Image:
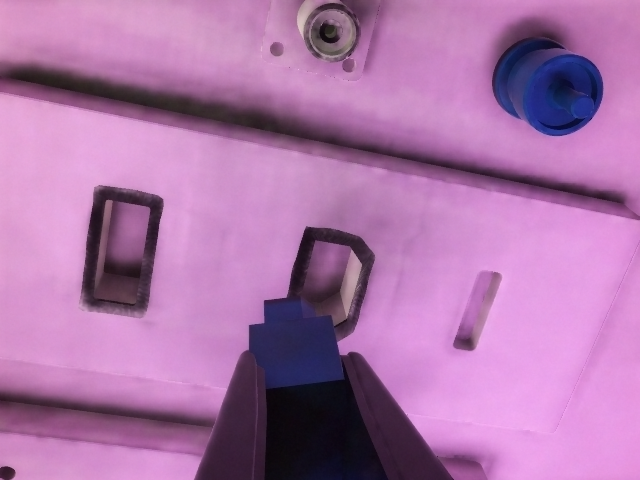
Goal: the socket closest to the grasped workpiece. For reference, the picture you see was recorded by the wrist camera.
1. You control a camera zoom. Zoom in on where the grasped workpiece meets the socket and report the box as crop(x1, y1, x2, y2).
crop(130, 150, 460, 480)
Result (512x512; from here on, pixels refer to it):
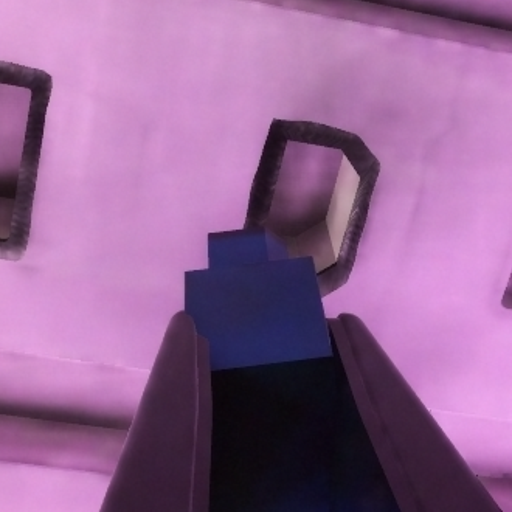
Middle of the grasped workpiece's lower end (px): (254, 297)
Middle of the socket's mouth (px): (309, 216)
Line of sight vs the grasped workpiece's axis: 32.3 deg
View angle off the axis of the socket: 28.8 deg
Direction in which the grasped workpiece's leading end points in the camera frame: [-0.09, -0.41, 0.91]
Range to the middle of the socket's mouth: 13.2 cm
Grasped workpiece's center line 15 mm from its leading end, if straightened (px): (264, 385)
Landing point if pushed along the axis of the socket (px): (245, 226)
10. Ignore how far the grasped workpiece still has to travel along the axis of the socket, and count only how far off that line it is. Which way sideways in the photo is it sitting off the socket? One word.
left
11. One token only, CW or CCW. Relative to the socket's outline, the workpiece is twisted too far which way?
CCW
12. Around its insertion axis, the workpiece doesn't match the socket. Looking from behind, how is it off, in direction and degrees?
Counter-clockwise by 18.4°
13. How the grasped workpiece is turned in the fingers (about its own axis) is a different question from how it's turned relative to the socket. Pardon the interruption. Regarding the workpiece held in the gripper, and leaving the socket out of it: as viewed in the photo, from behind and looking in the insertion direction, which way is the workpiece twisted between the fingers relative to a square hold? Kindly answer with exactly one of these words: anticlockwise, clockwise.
anticlockwise
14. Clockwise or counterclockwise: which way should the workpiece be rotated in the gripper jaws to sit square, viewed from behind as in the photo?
Clockwise
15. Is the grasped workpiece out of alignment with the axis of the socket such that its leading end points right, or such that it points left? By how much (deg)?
0.5 deg right
